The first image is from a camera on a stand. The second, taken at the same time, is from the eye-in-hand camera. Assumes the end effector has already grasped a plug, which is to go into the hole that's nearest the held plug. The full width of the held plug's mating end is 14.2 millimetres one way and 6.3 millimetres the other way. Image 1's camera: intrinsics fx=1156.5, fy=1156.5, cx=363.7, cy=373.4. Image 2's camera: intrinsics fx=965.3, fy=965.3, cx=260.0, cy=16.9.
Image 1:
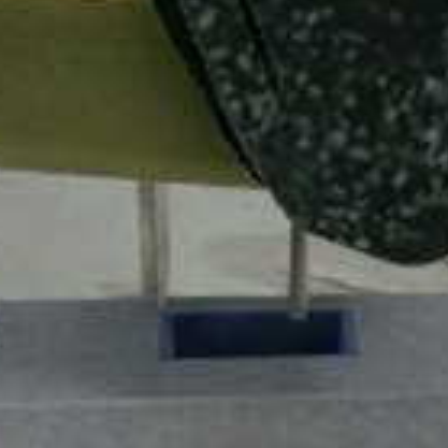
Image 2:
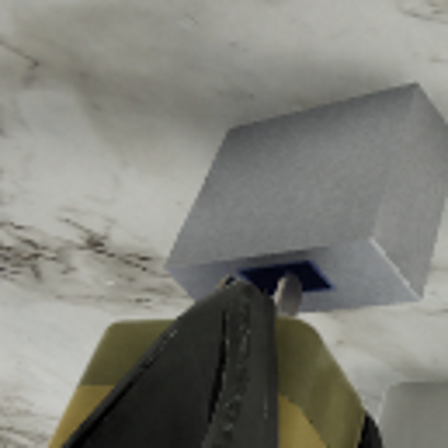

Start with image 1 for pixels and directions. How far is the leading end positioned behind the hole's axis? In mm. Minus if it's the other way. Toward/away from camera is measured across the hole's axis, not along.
2
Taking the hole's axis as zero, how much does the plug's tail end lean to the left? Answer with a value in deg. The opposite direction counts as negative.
-2
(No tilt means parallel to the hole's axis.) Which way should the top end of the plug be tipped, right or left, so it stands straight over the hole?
It should be tipped left.
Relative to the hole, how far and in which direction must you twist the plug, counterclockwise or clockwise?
Twist it 8° counterclockwise.
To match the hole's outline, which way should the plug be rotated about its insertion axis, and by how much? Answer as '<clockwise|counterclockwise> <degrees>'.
counterclockwise 8
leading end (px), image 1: (227, 306)
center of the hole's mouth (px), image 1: (257, 334)
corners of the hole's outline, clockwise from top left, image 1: (172, 314), (340, 311), (347, 354), (168, 358)
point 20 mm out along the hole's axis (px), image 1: (253, 118)
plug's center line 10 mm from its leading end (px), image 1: (228, 203)
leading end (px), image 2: (263, 280)
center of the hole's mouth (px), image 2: (285, 279)
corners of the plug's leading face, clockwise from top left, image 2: (223, 272), (292, 268), (305, 288), (237, 291)
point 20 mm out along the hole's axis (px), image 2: (248, 380)
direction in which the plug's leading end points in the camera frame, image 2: [0.30, -0.62, 0.73]
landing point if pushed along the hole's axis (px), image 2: (266, 272)
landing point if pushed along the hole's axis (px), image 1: (228, 321)
